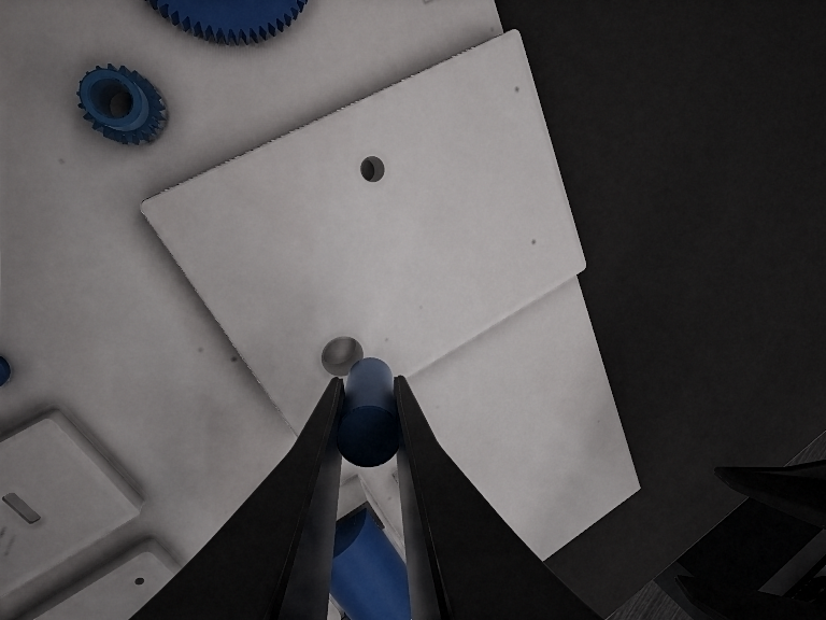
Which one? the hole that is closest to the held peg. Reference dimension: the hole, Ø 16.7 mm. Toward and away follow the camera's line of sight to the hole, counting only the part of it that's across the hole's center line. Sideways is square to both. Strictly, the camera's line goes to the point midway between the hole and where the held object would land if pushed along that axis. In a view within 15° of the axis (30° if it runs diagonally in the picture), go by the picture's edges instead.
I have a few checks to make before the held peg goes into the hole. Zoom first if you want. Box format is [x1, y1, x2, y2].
[270, 270, 480, 480]
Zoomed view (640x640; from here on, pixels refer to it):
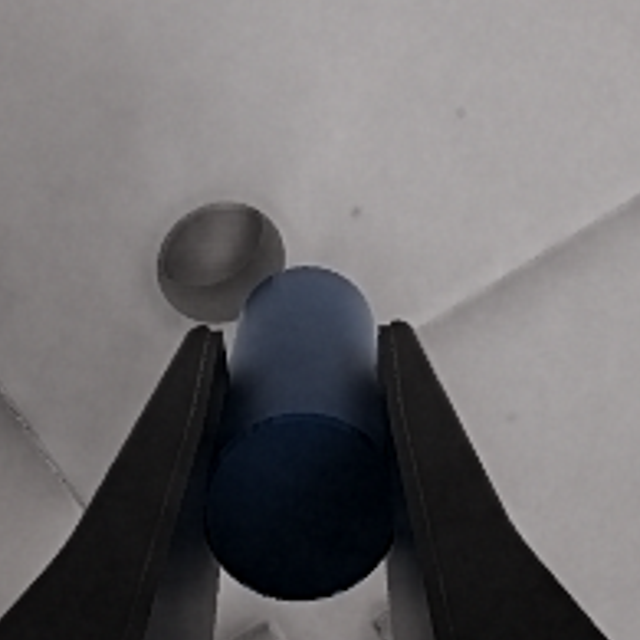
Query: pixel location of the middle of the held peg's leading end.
(306, 331)
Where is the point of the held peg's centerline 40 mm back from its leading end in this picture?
(303, 464)
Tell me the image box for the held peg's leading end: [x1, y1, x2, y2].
[237, 265, 374, 397]
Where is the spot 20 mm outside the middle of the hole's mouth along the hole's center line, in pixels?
(255, 322)
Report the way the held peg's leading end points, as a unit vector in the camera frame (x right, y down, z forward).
[-0.09, -0.14, 0.99]
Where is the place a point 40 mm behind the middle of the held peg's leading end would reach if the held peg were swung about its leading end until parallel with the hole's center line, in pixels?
(418, 506)
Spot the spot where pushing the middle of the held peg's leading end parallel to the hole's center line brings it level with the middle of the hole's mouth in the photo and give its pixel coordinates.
(260, 260)
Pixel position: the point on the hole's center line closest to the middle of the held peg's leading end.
(263, 336)
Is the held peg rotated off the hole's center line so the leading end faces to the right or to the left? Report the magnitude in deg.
right, 9.7 degrees
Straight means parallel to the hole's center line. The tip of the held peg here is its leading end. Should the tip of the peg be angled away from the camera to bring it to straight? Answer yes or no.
no
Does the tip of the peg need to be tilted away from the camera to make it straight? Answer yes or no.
no
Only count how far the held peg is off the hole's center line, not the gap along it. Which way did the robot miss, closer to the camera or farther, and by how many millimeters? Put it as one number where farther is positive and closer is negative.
+2.4 mm
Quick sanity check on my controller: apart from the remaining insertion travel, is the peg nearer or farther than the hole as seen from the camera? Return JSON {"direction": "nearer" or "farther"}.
{"direction": "farther"}
